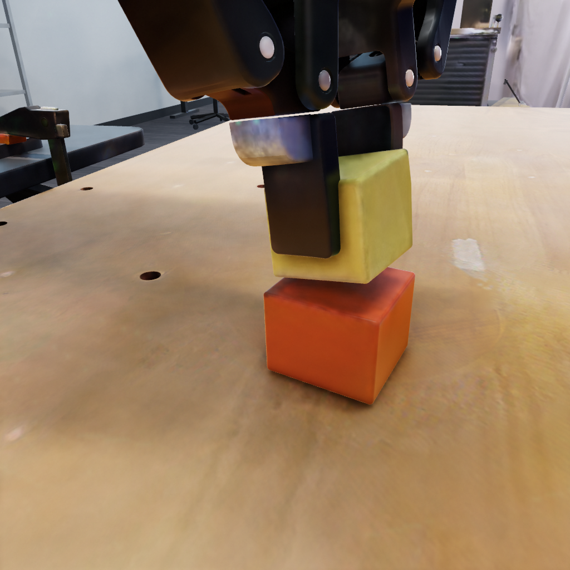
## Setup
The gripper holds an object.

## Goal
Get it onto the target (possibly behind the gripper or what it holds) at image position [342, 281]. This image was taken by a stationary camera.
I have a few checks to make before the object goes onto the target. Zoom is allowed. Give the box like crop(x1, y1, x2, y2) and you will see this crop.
crop(240, 140, 520, 420)
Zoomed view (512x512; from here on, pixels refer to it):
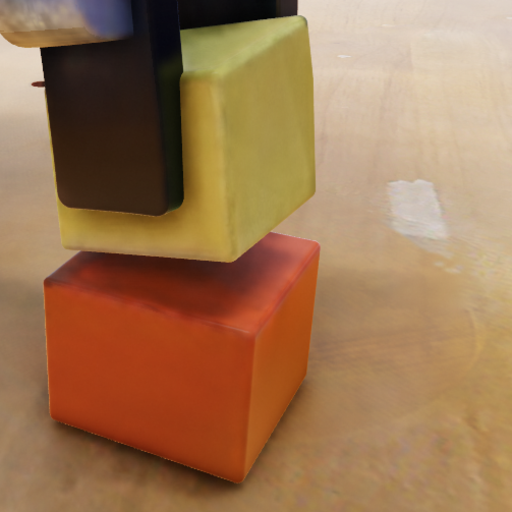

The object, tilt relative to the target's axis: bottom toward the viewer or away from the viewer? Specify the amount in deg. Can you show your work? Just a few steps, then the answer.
Bottom at [190, 223]
10 mm back along its center line: [179, 167]
If it were straight, that would be at [192, 167]
The difference has a component of 1.6 px away from the viewer
At about 2.14 px/mm, that's 1.6 / 2.14 = 0.7 mm
Its rear end leans asin(0.7 / 10) = 4° that way, so its bottom points toward the viewer
Final answer: 4 degrees toward

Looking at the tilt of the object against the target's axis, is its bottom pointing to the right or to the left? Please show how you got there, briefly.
Bottom at [190, 223]
10 mm back along its center line: [179, 167]
If it were straight, that would be at [192, 167]
The difference has a component of 12.9 px to the left
At about 6.13 px/mm, that's 12.9 / 6.13 = 2.1 mm
Its rear end leans asin(2.1 / 10) = 12° that way, so its bottom points to the right
Final answer: Right

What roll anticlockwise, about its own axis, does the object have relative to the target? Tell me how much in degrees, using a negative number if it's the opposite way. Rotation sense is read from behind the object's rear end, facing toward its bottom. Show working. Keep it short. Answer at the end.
Across its bottom, its midline runs from [111, 219] to [281, 227]
Matched to the target, that would run from [103, 225] to [287, 221]
So it's rolled about 9° clockwise
Final answer: -9

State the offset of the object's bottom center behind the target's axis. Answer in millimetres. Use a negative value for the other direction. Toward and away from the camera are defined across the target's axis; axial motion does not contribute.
0.4

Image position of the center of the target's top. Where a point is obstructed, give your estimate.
[186, 258]

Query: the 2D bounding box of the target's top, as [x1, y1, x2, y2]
[37, 202, 324, 334]

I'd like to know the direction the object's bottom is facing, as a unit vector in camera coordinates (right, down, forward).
[0.21, 0.91, 0.35]

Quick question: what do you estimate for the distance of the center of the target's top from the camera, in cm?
15.5 cm

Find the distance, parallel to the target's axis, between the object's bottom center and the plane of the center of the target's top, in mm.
6.4 mm

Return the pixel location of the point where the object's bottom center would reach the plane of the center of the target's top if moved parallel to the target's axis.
[188, 257]

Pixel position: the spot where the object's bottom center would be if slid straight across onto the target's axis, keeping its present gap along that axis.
[188, 224]
